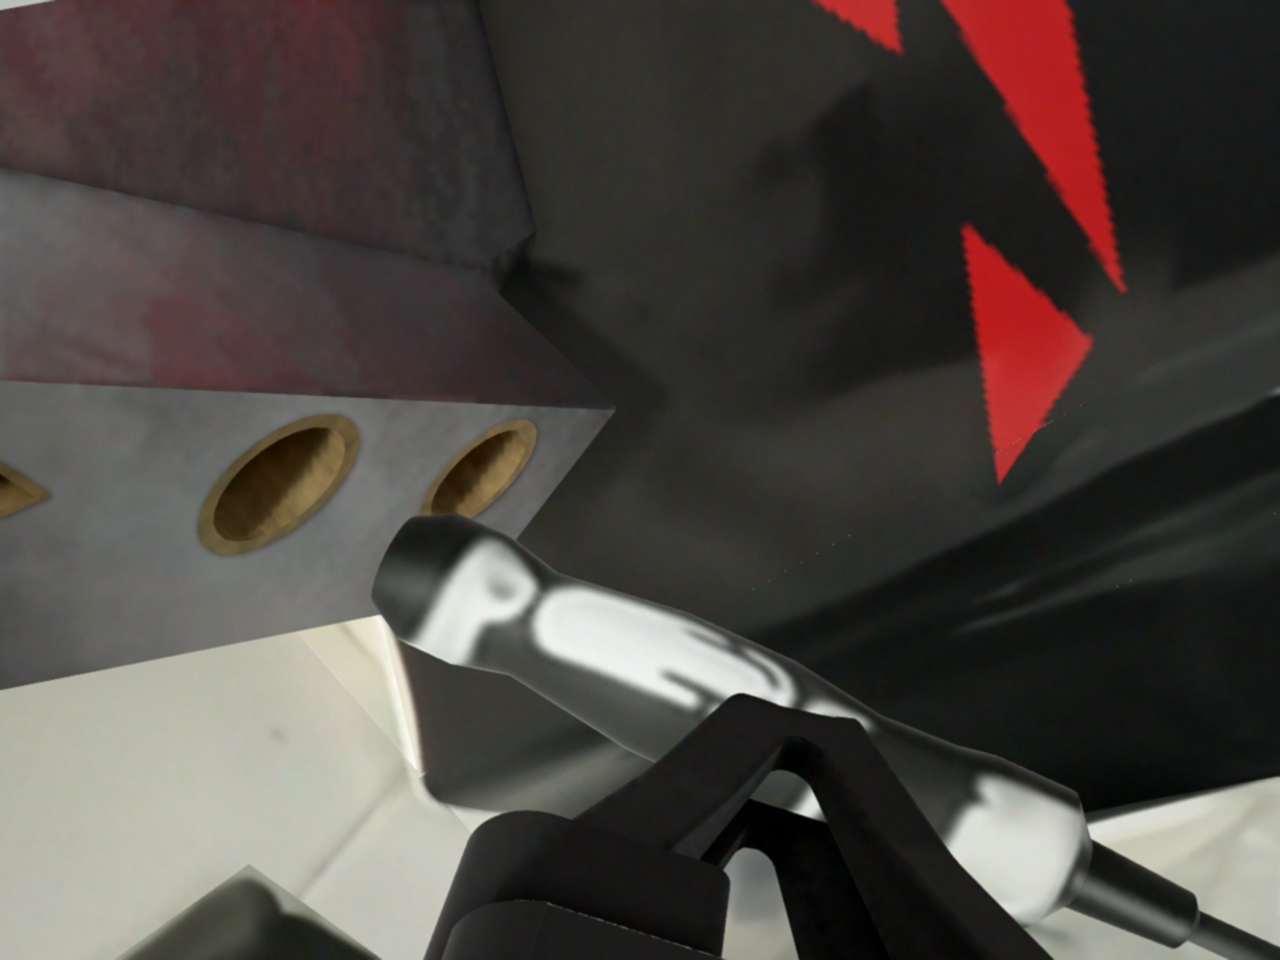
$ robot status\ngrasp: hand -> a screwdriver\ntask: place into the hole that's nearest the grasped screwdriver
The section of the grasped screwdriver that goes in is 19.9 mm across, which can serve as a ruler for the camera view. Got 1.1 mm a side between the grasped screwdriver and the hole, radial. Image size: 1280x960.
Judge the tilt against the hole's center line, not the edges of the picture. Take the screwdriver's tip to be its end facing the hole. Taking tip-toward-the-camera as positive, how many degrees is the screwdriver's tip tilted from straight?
6.7 degrees
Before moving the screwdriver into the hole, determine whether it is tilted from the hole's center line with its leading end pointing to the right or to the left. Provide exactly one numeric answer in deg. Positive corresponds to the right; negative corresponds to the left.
-22.5
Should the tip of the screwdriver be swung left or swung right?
It should be swung right.
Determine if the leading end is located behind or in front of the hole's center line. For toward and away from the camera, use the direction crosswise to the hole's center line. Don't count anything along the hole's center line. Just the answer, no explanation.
Behind
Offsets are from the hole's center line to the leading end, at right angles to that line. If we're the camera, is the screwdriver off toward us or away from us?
away from us
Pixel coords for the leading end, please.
[395, 560]
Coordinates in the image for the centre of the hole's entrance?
[281, 485]
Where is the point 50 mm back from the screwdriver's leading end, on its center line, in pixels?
[711, 705]
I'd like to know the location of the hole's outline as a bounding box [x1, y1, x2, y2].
[213, 427, 344, 541]
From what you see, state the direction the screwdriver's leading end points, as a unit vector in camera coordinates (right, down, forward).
[-0.91, -0.40, 0.11]
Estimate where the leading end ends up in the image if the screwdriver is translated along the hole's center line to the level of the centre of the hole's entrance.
[318, 475]
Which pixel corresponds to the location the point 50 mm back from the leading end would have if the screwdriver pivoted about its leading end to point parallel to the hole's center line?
[628, 819]
